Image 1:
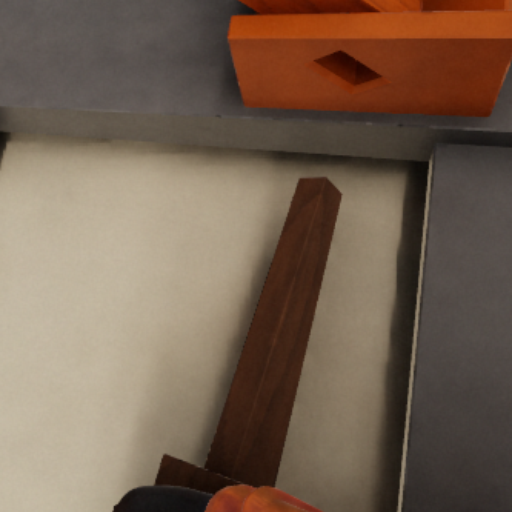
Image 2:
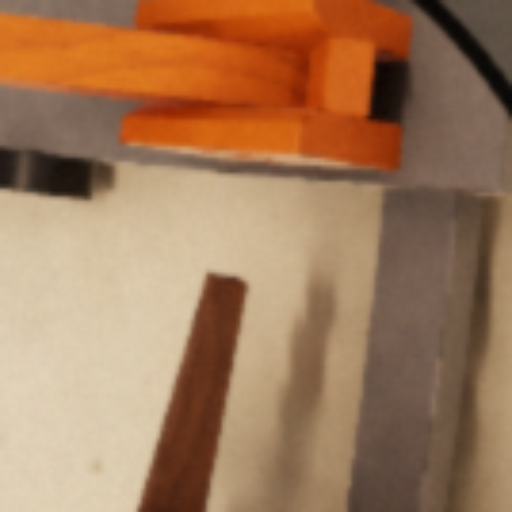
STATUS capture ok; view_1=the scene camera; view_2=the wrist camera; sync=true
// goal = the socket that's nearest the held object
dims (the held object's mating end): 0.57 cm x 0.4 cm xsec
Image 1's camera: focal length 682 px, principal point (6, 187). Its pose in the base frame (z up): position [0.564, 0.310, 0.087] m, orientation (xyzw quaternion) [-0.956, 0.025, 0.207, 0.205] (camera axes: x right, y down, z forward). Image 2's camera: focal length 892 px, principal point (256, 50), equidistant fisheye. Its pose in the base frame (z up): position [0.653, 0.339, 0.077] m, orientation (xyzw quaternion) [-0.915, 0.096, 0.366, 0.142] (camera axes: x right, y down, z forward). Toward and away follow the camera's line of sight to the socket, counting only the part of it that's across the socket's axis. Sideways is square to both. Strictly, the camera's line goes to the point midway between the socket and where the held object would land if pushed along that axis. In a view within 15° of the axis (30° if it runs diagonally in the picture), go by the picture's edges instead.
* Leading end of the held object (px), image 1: (321, 184)
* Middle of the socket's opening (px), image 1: (346, 72)
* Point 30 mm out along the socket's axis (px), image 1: (321, 282)
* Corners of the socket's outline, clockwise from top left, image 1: (309, 64), (340, 53), (384, 80), (352, 90)
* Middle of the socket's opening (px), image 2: (238, 154)
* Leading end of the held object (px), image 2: (227, 276)
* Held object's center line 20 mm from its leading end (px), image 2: (194, 417)
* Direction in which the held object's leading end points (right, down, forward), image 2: [0.23, -0.96, 0.13]
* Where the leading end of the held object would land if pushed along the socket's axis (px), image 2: (238, 155)
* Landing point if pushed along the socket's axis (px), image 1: (334, 77)
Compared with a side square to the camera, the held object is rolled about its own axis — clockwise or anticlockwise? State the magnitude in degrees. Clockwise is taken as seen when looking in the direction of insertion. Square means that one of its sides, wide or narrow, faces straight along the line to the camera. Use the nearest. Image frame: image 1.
32° anticlockwise
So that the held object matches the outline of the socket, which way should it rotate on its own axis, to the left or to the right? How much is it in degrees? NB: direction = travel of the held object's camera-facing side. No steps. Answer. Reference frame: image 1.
13° left
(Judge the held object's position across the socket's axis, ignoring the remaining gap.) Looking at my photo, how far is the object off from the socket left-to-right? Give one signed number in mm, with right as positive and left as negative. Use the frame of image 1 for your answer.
-1 mm
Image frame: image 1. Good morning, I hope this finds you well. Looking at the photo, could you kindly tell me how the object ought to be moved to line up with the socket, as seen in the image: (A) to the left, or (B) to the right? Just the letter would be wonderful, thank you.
B
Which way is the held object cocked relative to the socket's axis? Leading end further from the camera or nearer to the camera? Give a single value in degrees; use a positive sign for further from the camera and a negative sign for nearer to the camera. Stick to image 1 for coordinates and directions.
4
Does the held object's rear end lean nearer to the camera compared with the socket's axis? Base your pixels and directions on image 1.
Yes
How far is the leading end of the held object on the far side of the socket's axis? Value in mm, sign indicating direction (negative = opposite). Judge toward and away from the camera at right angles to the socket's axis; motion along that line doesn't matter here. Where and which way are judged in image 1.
2
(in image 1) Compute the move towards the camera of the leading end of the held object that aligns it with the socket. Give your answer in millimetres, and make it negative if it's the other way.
2
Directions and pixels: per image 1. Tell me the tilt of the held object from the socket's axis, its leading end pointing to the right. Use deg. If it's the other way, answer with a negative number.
7
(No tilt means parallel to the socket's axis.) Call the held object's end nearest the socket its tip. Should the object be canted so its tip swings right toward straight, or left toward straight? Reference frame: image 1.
Left
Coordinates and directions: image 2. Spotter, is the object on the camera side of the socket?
No
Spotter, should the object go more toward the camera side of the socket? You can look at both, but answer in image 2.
Yes
